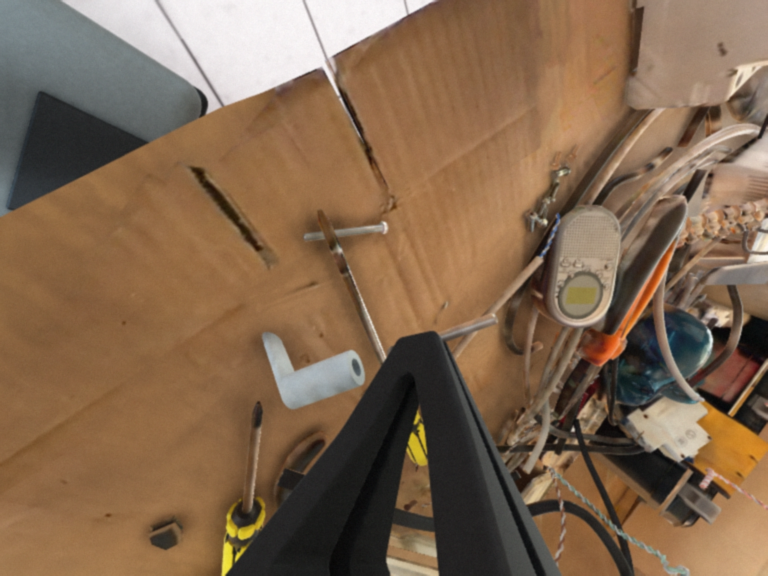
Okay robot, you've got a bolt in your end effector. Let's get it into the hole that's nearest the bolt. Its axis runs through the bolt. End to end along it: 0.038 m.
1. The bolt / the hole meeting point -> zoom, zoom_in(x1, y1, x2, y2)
zoom_in(330, 280, 480, 430)
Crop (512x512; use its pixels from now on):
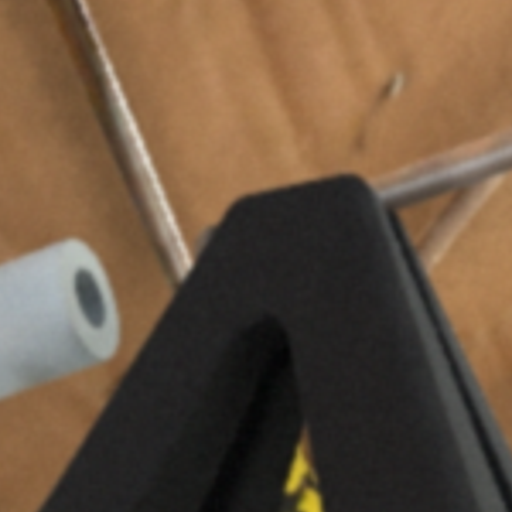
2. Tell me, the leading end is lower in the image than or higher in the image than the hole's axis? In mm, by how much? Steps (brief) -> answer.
Leading end at (201,261), hole at (90,297)
Gap along the axis ≈ 12.7 mm
Pushed straight in, it lands at (91,301)
Its miss has a component of 4.2 px toward the bottom of the picture
Scale that way ≈ 9.86 px/mm
Offset = 4.2 / 9.86 = 0.4 mm
Final answer: 0.4 mm lower
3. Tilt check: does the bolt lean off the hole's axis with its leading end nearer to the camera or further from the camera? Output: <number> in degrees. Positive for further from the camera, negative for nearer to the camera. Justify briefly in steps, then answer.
If it were straight, the bolt would be seen about 74° from end-on
It's seen about 61° from end-on
Its back end leans 74 - 61 = 13° nearer to the camera, so its leading end points further from the camera
Final answer: 13
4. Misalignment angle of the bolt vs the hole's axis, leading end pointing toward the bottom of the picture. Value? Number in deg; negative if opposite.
0
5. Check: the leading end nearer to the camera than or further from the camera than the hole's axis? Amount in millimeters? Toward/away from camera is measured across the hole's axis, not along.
0.1 mm nearer
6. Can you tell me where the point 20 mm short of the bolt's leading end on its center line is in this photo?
(378,195)
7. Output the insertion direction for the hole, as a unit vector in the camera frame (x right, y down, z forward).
[-0.90, 0.39, 0.20]
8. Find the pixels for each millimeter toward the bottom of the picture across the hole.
9.8
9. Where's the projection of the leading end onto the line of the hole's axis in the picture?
(200,256)
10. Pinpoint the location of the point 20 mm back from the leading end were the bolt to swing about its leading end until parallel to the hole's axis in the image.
(387,192)
